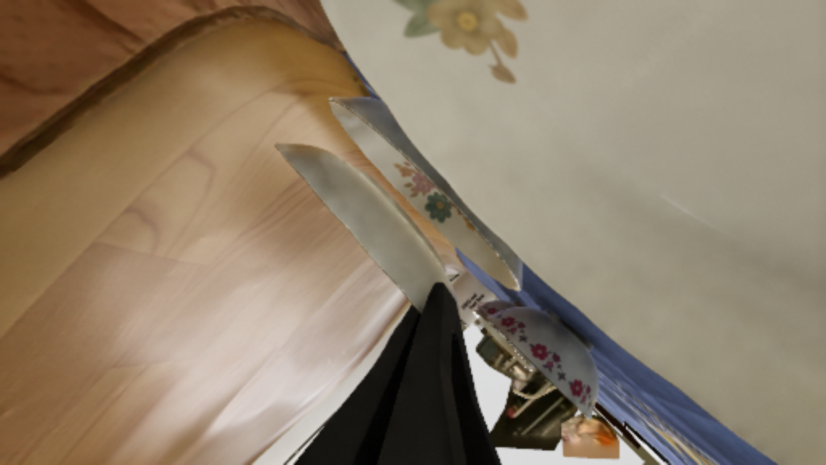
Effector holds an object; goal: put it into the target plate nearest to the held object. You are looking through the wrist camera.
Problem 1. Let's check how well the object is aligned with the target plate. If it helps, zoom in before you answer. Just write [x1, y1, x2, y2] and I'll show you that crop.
[230, 0, 630, 400]
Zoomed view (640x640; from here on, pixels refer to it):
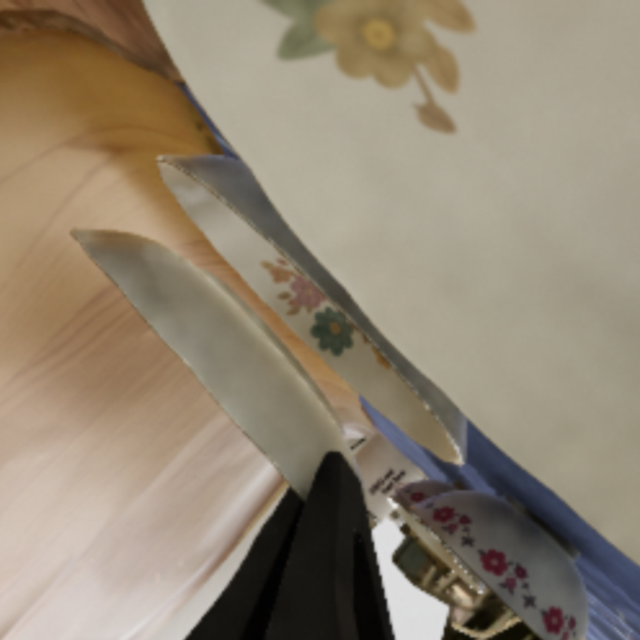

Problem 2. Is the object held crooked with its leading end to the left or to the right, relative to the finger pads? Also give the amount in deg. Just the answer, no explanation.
46° right

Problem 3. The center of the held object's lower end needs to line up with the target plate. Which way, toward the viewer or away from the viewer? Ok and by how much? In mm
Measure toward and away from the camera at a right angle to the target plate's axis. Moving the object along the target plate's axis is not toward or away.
Unclear from this view: somewhere between 23.0 mm toward and 6.0 mm away. A closer look or another angle would help.

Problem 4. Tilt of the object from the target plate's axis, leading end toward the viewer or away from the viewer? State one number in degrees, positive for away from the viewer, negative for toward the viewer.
7

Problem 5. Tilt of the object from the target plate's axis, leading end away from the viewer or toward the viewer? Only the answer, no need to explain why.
away

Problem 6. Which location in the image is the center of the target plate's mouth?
(306, 320)

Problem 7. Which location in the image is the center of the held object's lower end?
(270, 354)

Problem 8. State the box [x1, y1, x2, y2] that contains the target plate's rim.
[163, 166, 457, 458]

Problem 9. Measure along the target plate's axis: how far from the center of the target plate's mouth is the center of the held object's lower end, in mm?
14.0 mm

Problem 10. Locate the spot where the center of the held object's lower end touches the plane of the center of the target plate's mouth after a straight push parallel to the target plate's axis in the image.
(304, 319)

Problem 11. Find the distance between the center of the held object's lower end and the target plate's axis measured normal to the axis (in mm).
0.7
